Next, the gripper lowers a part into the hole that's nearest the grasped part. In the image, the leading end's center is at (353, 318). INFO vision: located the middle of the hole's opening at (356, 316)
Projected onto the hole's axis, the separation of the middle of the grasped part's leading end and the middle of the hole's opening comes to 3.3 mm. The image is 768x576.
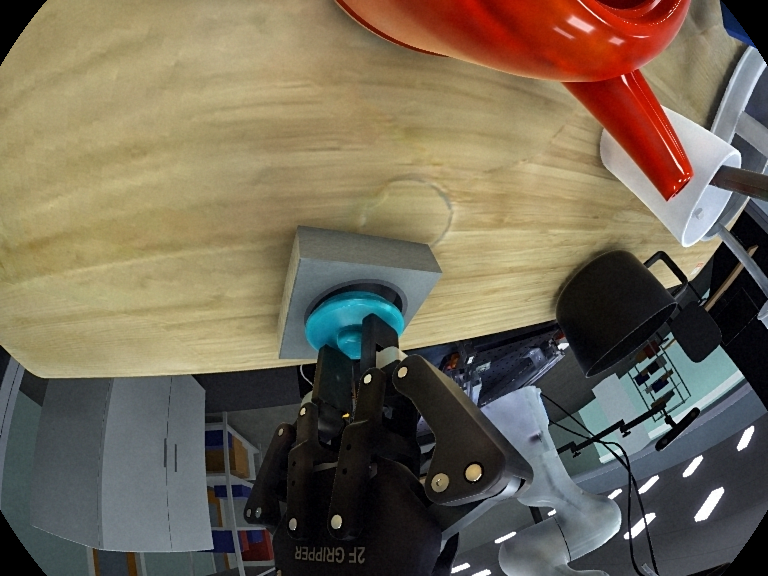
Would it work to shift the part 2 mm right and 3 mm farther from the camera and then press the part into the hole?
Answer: Not yet. Swing the part's back end 5° right and 3° farther from the camera, pivoting on its leading end. Then make that move, and push it straight in.
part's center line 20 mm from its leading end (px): (356, 347)
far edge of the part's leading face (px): (358, 341)
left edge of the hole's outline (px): (309, 327)
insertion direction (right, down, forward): [-0.24, -0.73, 0.64]
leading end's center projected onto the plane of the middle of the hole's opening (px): (352, 314)
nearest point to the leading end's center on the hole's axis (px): (357, 320)
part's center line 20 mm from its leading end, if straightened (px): (360, 347)
